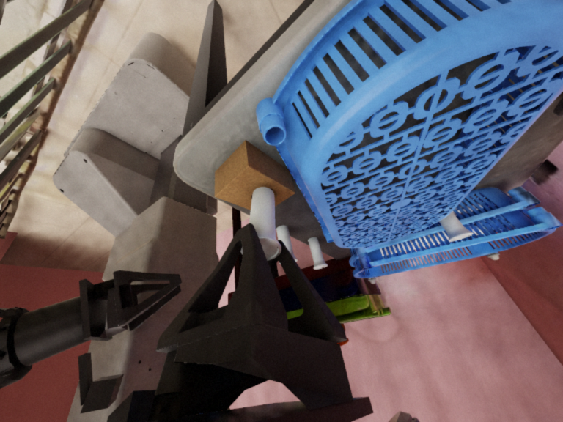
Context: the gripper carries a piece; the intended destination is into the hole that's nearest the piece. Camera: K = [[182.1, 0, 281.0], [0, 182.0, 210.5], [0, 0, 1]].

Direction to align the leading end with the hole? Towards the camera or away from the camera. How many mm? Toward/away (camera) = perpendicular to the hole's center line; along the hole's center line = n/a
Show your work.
Leading end at [263, 195], hole at [264, 196]
Gap along the axis ≈ 4.7 mm
Pushed straight in, it lands at [262, 191]
Its miss has a component of 5.0 px towards the camera
Scale that way ≈ 0.58 px/mm
Offset = 5.0 / 0.58 = 8.6 mm
Answer: away, 8.6 mm
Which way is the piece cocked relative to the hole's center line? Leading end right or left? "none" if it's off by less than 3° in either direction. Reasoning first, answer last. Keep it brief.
Leading end at [263, 195]
50 mm back along its center line: [261, 234]
If it were straight, that would be at [270, 240]
The difference has a component of 7.3 px left
At about 1.19 px/mm, that's 7.3 / 1.19 = 6.1 mm
Its rear end leans asin(6.1 / 50) = 7° that way, so its leading end points right
Answer: right
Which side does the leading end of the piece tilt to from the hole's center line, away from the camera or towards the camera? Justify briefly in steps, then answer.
If it were straight, the piece would be seen about 53° from end-on
It's seen about 39° from end-on
Its rear end leans 53 - 39 = 14° towards the camera, so its leading end points away from the camera
Answer: away
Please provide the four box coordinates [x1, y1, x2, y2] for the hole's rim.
[251, 188, 277, 204]
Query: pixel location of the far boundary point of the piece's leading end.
[264, 203]
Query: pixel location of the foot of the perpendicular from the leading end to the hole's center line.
[264, 200]
